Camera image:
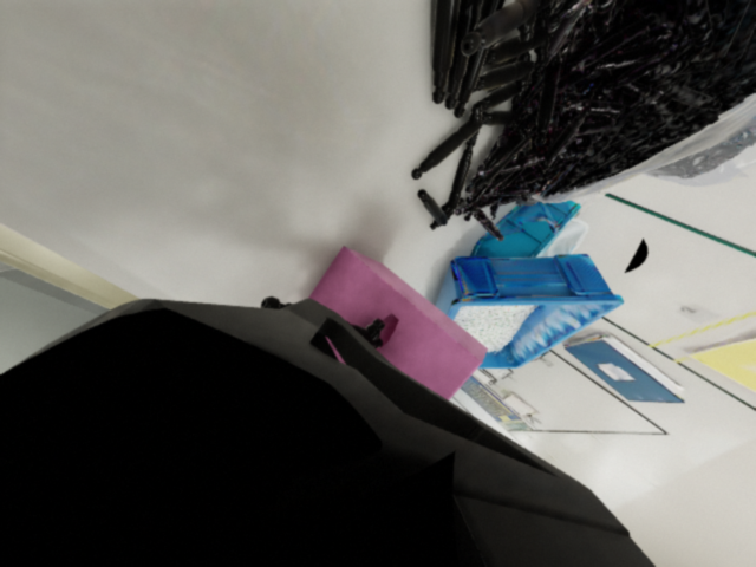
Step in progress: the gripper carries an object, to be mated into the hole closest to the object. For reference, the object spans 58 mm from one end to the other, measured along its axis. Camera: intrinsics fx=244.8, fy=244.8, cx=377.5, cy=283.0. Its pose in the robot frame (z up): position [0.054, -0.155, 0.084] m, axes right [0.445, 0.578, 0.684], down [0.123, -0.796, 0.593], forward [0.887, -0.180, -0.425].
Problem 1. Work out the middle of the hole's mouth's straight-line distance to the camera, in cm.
12.1 cm
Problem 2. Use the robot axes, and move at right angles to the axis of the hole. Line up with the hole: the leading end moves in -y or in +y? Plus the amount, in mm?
+y, 3.5 mm
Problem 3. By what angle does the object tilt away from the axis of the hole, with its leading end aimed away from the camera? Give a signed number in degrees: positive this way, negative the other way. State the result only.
-11
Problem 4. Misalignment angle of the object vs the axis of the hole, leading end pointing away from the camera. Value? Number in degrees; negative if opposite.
-11
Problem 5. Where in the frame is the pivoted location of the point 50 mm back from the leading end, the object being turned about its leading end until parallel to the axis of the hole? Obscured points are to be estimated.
(303, 359)
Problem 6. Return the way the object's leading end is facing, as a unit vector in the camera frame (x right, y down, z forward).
[0.62, 0.38, 0.68]
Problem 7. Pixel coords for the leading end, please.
(379, 343)
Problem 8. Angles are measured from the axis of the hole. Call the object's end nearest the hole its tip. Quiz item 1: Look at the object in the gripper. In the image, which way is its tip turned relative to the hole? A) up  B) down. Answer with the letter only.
B
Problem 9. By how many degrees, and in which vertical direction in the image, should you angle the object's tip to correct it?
19° up
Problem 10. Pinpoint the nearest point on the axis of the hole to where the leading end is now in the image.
(379, 334)
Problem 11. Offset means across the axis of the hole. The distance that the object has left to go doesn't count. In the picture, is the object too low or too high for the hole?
It's too low in the picture.
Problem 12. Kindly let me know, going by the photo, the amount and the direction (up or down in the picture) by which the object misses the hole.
Down, 4.0 mm
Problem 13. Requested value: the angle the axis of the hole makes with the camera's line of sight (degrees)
26°
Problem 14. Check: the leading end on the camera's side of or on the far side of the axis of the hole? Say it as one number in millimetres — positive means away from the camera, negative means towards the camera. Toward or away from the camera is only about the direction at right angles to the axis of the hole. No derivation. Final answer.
+1.2
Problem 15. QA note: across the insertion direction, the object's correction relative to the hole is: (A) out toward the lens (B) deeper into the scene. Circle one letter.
A
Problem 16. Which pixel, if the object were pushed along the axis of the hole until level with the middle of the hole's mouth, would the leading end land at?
(381, 342)
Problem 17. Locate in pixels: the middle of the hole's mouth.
(381, 334)
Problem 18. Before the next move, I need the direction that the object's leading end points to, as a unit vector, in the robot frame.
[0.93, -0.07, 0.36]
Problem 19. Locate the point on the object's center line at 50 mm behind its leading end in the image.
(286, 311)
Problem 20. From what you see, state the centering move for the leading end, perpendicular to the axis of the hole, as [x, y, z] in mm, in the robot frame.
[0.0, 3.5, -2.4]
